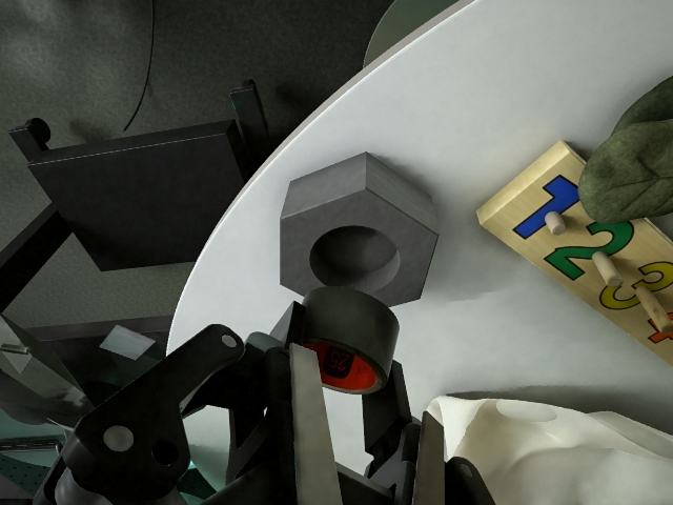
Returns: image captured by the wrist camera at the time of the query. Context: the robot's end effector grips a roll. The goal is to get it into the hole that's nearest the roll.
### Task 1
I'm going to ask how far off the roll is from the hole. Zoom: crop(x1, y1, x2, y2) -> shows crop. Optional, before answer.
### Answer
crop(240, 150, 500, 410)
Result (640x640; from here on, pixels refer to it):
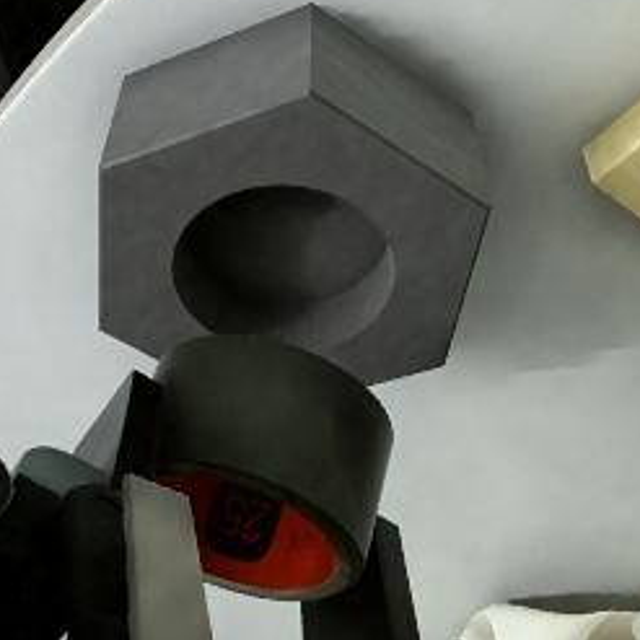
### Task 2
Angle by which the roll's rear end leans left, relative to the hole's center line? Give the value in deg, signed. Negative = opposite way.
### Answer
+13
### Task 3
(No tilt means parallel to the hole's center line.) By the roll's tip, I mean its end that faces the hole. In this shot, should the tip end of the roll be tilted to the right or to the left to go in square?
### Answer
It should be tilted to the left.
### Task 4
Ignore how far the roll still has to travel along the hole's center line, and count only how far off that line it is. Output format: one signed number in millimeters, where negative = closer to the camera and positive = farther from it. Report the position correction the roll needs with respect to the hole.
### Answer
-2
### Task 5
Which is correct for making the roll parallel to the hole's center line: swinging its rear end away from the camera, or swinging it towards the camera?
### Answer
Towards
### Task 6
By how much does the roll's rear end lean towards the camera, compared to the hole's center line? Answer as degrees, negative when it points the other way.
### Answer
-9
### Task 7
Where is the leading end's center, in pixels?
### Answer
(271, 411)
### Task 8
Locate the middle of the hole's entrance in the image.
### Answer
(282, 274)
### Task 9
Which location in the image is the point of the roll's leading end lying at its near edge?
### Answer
(270, 336)
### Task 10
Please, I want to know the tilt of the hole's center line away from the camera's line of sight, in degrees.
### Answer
41
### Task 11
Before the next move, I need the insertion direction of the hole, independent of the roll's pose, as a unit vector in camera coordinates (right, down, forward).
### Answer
[0.06, -0.64, 0.77]
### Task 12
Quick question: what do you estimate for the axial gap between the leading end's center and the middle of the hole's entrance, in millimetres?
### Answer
36
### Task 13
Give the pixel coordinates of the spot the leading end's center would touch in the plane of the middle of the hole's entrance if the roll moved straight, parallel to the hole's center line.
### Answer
(278, 283)
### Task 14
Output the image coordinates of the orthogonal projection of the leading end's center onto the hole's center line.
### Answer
(276, 402)
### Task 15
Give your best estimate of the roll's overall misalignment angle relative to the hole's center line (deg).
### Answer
16
